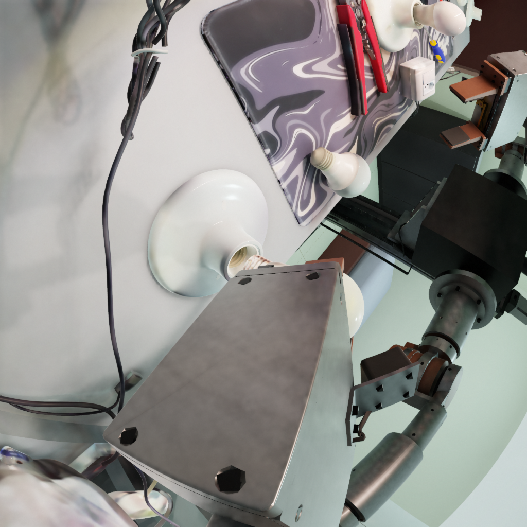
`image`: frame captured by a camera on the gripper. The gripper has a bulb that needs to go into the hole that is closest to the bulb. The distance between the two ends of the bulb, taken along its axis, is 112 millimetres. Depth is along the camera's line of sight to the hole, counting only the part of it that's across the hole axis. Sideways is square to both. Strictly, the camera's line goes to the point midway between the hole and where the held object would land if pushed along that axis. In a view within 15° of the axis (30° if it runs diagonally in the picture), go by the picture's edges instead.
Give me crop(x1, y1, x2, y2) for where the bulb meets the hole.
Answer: crop(190, 210, 290, 310)
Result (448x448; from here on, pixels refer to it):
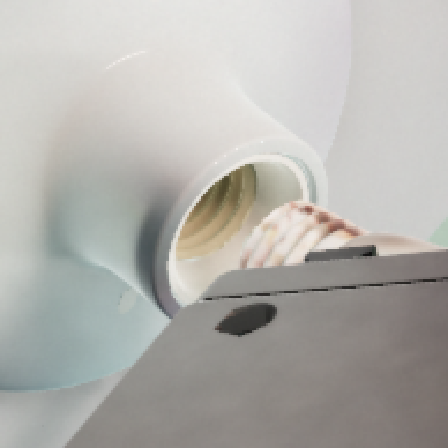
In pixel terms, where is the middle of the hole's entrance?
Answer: [245, 237]
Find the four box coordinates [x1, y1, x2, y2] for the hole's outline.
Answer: [169, 154, 316, 315]
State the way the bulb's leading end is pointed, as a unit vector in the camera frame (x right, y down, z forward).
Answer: [-0.74, -0.40, 0.55]
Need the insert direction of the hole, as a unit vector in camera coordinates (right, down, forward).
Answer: [-0.66, -0.49, 0.57]
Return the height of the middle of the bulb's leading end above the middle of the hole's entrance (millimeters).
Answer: 2.8
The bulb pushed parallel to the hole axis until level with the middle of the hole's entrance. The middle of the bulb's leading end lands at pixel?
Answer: [246, 237]
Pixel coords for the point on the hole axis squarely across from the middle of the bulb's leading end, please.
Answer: [253, 243]
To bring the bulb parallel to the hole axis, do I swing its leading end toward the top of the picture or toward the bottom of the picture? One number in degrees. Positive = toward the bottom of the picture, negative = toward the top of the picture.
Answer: -7.0
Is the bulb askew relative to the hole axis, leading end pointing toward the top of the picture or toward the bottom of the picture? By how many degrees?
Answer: 7.0 deg down
